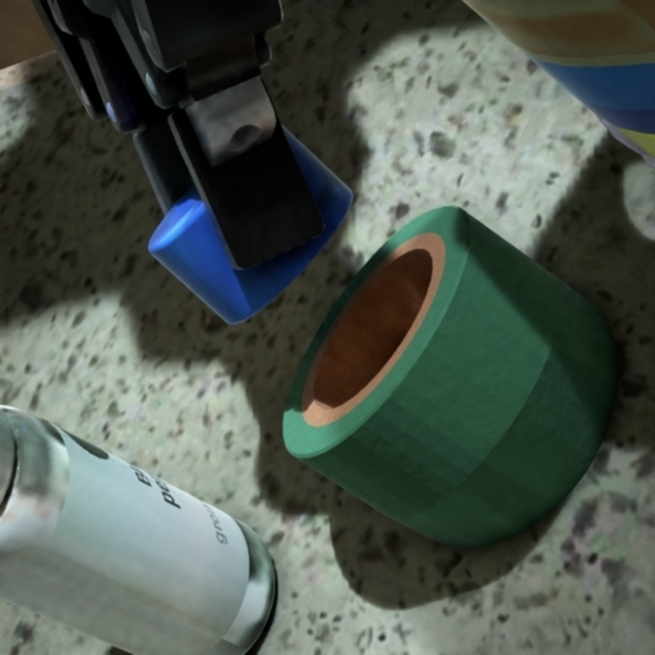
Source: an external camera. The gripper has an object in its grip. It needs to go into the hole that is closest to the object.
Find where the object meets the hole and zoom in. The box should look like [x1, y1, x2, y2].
[120, 90, 490, 460]
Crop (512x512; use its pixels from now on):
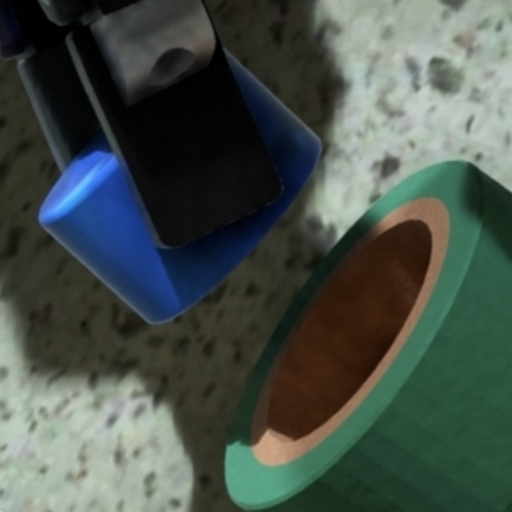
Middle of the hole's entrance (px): (348,330)
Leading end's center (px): (238,234)
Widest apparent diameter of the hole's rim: 263 px
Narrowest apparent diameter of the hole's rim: 86 px
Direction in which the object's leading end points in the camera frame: [0.72, 0.66, 0.23]
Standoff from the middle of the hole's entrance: 2.00 cm
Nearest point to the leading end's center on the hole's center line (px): (251,263)
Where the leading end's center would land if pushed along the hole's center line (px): (331,299)
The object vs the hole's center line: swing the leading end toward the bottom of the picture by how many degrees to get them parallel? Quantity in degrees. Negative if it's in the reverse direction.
-8.0
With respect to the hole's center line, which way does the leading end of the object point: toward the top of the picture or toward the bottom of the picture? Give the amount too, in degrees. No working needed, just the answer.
8.0° down
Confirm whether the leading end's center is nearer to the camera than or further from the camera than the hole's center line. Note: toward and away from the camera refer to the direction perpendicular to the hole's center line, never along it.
Further
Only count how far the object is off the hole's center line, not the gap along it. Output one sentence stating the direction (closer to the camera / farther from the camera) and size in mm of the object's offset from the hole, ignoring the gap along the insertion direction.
The object is 16.0 mm farther from the camera.
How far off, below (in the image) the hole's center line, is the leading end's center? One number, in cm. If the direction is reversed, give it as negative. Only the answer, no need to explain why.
-0.27
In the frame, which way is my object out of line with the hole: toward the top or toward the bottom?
top
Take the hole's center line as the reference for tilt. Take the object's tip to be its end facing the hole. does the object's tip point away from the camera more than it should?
no
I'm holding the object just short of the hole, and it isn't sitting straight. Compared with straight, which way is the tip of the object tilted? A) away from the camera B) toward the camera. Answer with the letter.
B
